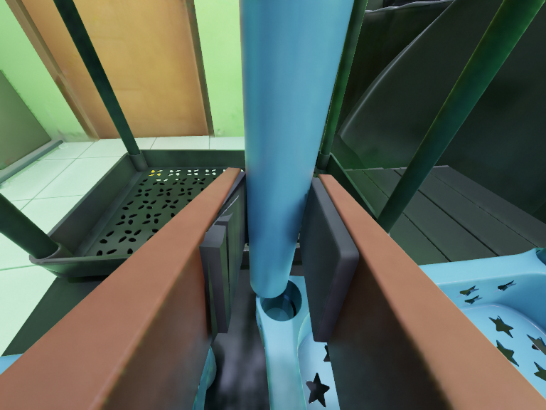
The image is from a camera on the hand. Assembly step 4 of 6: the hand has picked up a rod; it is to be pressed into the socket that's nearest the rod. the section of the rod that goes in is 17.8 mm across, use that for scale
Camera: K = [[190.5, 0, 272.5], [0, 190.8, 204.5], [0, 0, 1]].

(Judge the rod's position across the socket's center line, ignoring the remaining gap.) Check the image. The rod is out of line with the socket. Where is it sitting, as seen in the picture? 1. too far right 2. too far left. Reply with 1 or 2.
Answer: 2
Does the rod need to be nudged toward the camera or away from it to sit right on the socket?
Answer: Toward it
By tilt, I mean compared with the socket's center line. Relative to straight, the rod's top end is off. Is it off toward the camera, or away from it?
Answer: away
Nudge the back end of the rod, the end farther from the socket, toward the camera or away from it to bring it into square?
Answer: Toward the camera
